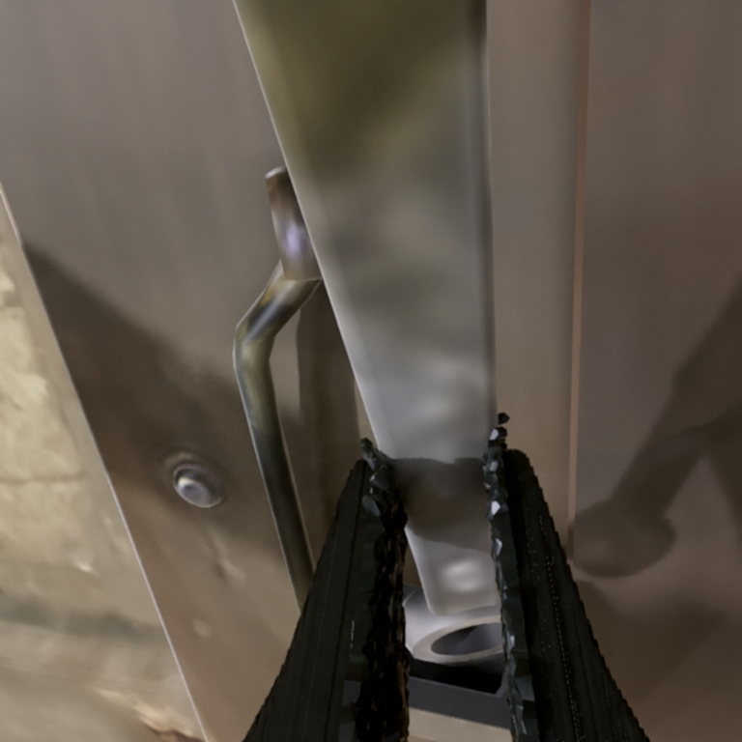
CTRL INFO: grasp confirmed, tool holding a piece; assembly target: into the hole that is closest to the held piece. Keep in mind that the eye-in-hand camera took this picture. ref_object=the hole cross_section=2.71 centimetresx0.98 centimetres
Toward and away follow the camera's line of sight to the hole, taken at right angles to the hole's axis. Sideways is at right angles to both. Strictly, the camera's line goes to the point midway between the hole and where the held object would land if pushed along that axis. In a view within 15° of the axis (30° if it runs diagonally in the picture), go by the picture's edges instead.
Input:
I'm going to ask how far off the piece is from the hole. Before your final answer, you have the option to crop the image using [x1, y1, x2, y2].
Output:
[250, 412, 580, 742]
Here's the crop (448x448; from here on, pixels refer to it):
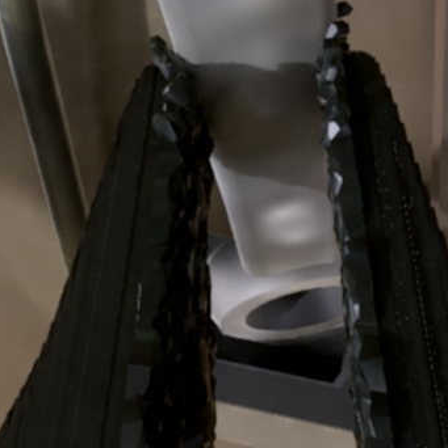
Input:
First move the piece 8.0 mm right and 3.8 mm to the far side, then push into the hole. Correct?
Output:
Not yet. That move goes the wrong way. Tilt the piece's rear end 3 degrees left, pivoting on its leading end. Twist it 24 degrees clockwise, as seen from its rear end. Move the piece 8.0 mm left and 3.8 mm to the far side. Then guide it straight in.
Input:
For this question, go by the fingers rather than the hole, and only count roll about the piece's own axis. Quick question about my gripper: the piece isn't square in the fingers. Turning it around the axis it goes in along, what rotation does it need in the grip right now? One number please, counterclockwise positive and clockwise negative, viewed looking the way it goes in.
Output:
-11°
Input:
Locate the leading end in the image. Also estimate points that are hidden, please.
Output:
(303, 305)
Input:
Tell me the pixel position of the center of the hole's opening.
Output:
(262, 337)
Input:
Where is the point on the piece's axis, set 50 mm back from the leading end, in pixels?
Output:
(278, 178)
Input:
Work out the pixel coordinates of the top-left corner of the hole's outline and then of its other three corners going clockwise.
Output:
(191, 292), (349, 324), (338, 385), (177, 350)
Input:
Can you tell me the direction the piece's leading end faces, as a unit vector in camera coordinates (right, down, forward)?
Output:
[0.15, 0.55, 0.82]
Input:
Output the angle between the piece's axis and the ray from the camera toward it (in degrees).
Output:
17 degrees
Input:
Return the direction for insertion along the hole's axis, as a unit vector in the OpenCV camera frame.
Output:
[0.21, 0.52, 0.83]
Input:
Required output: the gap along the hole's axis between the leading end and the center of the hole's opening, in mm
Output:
18.7 mm
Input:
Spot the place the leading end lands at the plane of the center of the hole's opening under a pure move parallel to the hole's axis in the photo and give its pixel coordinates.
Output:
(316, 337)
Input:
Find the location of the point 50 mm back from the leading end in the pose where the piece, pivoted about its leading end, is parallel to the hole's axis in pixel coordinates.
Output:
(254, 187)
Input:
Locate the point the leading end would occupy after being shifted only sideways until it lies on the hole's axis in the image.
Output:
(245, 306)
